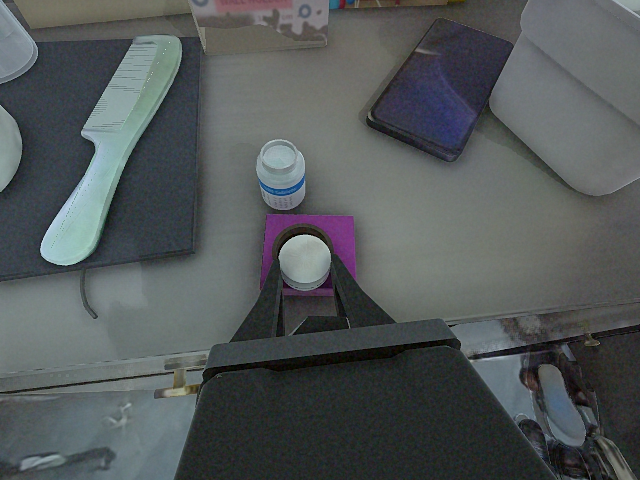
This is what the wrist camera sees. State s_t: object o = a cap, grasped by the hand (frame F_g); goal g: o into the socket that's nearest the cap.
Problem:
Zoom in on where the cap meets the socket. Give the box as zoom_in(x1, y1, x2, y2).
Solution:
zoom_in(200, 170, 360, 330)
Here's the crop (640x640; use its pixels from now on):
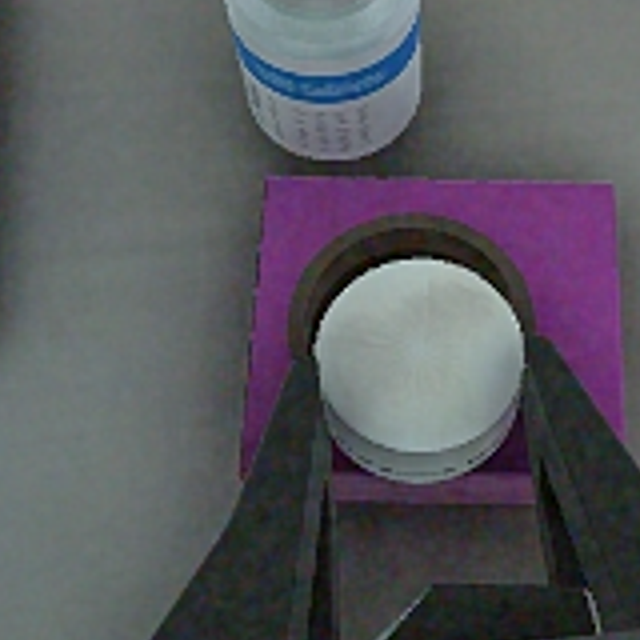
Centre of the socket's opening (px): (411, 322)
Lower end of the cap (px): (419, 383)
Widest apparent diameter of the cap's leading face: 203 px
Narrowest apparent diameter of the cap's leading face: 190 px
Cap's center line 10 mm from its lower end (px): (420, 357)
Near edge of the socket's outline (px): (415, 423)
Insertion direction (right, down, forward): [-0.03, 0.42, 0.91]
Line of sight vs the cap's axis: 19.8°
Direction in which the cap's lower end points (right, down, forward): [-0.06, 0.42, 0.91]
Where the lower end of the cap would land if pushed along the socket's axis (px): (419, 396)
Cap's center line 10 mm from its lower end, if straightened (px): (418, 356)
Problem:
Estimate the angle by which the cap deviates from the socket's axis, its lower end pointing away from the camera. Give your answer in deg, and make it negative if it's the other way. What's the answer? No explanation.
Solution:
0.4
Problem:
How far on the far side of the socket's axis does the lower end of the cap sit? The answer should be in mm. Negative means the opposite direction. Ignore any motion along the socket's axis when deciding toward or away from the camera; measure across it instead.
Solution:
-11.4
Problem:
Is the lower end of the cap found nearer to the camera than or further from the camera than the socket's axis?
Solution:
Nearer
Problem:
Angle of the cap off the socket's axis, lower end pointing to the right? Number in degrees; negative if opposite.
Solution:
-1.4
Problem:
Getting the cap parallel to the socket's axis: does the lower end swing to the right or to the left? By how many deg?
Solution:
Right, 1.4°
